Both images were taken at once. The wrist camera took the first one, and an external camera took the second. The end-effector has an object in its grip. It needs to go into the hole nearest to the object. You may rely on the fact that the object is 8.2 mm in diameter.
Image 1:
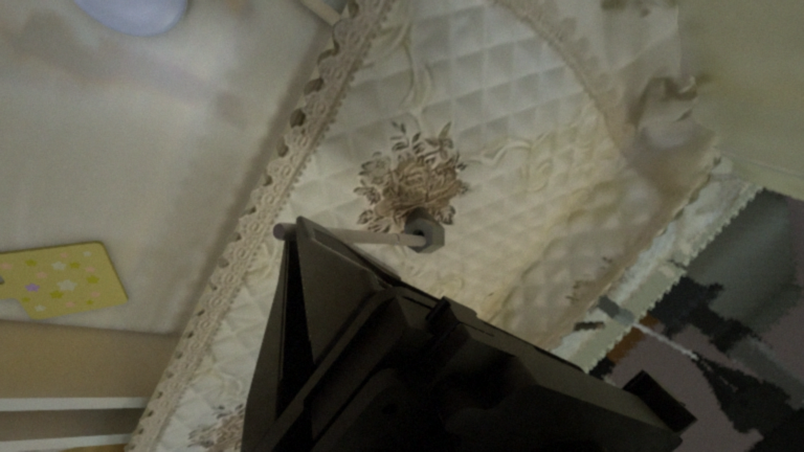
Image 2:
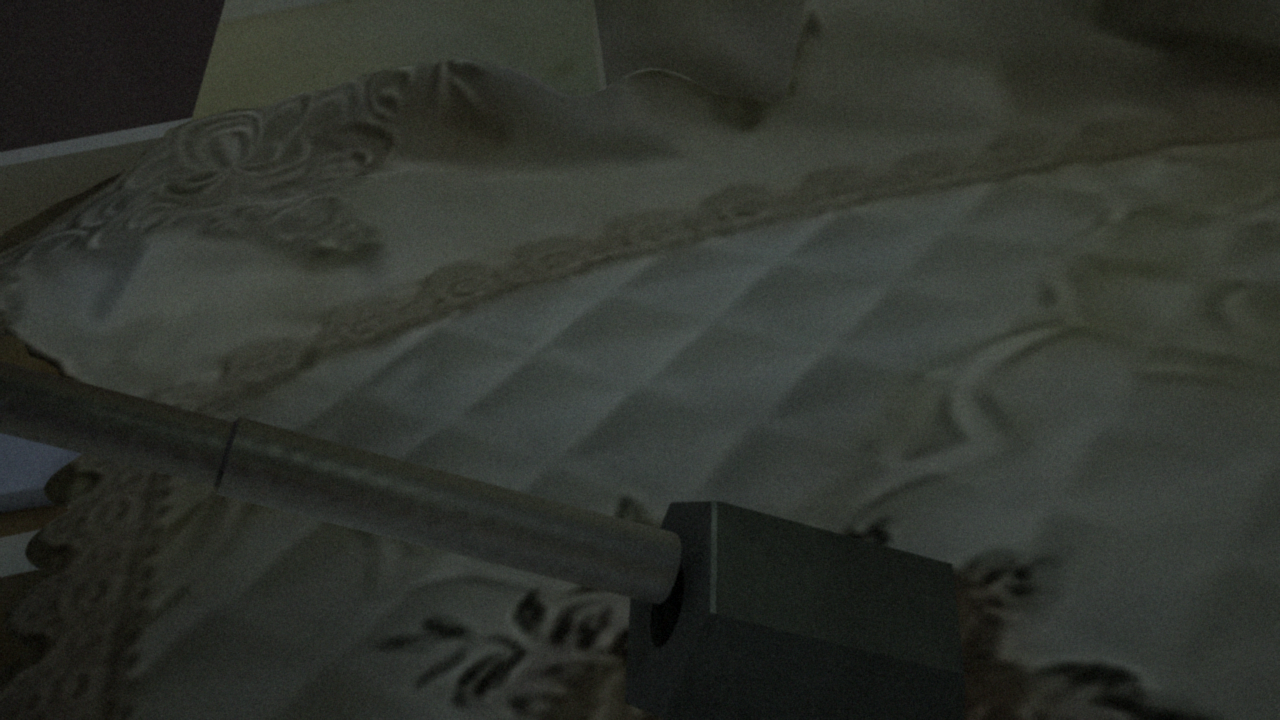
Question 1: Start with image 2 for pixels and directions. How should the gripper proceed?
Shift the object 3.9 mm toward the bottom of the picture and 4.4 mm away from the viewer. Then push it straight in.
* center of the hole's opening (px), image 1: (418, 235)
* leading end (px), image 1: (421, 241)
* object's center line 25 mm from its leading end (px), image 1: (408, 240)
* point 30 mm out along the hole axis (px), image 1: (402, 233)
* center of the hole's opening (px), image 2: (666, 604)
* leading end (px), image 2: (666, 568)
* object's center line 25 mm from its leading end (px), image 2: (455, 514)
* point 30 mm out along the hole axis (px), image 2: (417, 543)
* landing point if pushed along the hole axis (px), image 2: (687, 573)
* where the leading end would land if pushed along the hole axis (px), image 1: (422, 241)

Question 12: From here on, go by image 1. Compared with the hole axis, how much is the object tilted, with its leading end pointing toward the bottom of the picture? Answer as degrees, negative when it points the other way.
0

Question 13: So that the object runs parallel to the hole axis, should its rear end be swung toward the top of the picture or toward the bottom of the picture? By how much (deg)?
0°
